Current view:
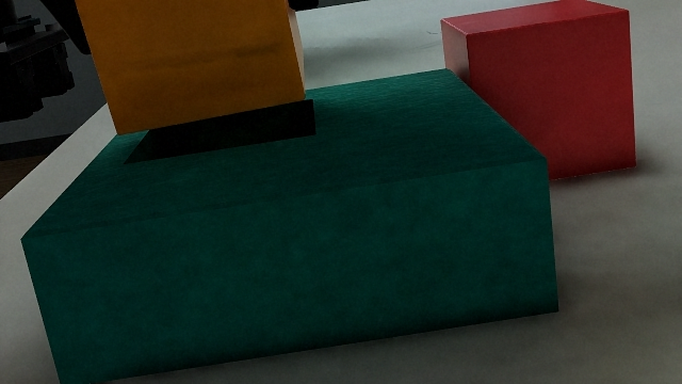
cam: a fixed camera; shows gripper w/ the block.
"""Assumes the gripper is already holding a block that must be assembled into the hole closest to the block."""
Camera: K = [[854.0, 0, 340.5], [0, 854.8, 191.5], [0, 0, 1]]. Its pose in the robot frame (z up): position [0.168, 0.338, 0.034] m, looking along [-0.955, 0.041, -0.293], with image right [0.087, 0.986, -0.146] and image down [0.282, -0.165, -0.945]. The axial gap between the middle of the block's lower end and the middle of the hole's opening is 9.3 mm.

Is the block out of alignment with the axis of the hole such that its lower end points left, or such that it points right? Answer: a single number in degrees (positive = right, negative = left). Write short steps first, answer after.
Lower end at [218, 89]
20 mm back along its center line: [196, 3]
If it were straight, that would be at [201, 1]
The difference has a component of 5.4 px left
At about 4.57 px/mm, that's 5.4 / 4.57 = 1.2 mm
Its tail end leans asin(1.2 / 20) = 3° that way, so its lower end points right
=> 3

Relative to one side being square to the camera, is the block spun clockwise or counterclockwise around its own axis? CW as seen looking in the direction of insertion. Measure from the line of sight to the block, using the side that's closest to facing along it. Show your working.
Across its lower end, its midline runs from [133, 106] to [304, 72]
Square to the camera, that would run from [131, 110] to [303, 69]
So it's rolled about 9° clockwise
=> clockwise

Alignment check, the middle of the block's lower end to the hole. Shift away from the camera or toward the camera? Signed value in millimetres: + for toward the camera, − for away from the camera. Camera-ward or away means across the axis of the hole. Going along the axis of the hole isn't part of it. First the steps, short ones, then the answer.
Lower end at [218, 89], hole at [227, 128]
Gap along the axis ≈ 9.3 mm
Pushed straight in, it lands at [226, 128]
Its miss has a component of 0.3 px toward the camera
Scale that way ≈ 0.87 px/mm
Offset = 0.3 / 0.87 = 0.3 mm
=> -0.3

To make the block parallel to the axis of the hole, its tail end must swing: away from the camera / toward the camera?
away

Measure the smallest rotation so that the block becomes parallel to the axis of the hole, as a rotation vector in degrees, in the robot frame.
[-3, -7, 0]

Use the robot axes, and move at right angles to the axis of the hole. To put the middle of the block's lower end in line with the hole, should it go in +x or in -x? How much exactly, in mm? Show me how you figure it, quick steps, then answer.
Move right ≈ 0.3 mm, along [-0.08, 1.00, 0.00]
Move away from the camera ≈ 0.3 mm, along [-1.00, -0.08, 0.00]
x: 0.3 × -0.08 + 0.3 × -1.0 = -0.3 mm
=> -x, 0.3 mm

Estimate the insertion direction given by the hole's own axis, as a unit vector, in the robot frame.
[0.00, 0.00, -1.00]

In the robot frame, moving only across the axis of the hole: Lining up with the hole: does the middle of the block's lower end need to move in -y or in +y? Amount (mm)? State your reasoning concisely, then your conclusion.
Move right ≈ 0.3 mm, along [-0.08, 1.00, 0.00]
Move away from the camera ≈ 0.3 mm, along [-1.00, -0.08, 0.00]
y: 0.3 × 1.0 + 0.3 × -0.08 = 0.3 mm
=> +y, 0.3 mm

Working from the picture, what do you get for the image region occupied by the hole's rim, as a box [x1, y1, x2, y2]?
[122, 98, 315, 164]

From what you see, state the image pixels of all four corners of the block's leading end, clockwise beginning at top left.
[146, 80], [304, 49], [306, 100], [116, 137]
